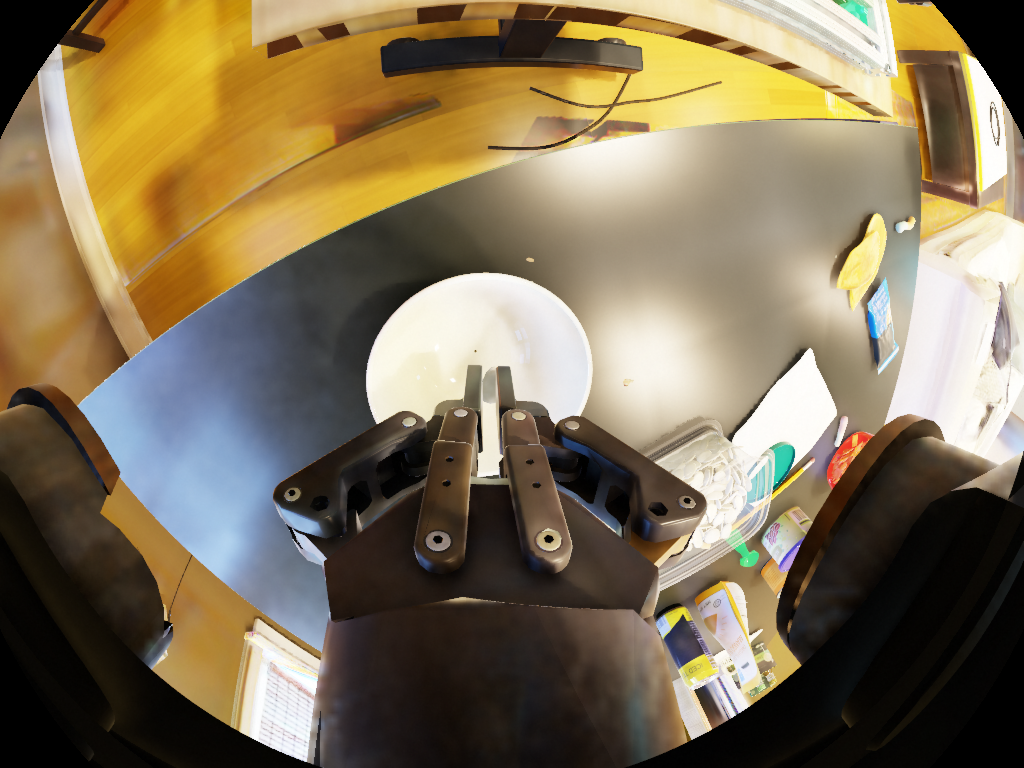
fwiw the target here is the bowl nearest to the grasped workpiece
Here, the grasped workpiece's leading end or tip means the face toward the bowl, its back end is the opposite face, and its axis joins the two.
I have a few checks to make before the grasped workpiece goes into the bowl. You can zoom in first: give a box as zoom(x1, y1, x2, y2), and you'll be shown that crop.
zoom(310, 150, 710, 550)
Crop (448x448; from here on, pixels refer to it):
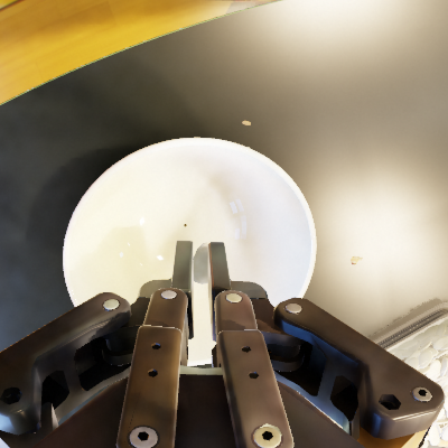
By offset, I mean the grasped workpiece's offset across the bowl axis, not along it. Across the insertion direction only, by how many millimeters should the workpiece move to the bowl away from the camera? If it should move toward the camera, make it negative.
+6.3 mm
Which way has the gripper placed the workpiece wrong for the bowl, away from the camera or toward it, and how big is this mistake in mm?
Toward the camera, 6.3 mm.
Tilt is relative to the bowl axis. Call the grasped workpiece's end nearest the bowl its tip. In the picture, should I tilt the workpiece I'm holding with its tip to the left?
Yes
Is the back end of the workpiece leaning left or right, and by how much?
Left, 5°
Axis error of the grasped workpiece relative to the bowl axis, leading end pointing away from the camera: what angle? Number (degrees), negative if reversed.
-3
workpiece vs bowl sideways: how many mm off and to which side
5.0 mm, right
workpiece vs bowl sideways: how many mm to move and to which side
5.0 mm, left
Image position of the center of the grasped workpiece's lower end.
(204, 261)
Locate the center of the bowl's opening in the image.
(194, 268)
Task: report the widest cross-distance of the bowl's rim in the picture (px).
245 px
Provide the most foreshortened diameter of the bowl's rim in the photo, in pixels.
214 px
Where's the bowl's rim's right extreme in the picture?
(310, 234)
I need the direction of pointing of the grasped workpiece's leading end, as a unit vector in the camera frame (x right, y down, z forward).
[-0.13, -0.54, 0.83]
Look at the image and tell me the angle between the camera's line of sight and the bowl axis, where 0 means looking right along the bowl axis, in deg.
30 degrees
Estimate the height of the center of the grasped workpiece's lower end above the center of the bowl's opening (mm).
8.1 mm
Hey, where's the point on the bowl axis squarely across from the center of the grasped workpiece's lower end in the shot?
(196, 277)
